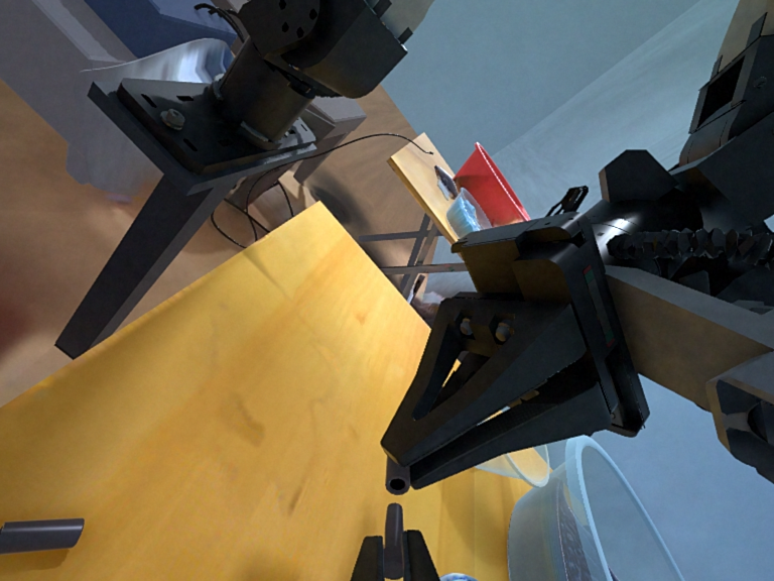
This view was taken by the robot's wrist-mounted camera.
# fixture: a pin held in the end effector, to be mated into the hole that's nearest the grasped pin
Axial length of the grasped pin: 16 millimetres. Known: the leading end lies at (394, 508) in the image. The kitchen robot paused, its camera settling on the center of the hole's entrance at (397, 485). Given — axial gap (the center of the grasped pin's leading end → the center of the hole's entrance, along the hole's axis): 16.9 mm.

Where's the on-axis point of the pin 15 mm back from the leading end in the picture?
(393, 566)
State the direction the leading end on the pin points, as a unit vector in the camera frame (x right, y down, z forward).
[0.05, -0.31, 0.95]
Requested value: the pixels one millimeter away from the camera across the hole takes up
2.3
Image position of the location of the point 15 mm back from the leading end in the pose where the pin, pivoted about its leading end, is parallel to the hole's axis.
(393, 566)
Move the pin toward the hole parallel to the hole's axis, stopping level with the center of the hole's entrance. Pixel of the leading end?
(395, 461)
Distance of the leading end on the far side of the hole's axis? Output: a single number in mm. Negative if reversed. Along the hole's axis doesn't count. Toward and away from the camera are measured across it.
-10.3
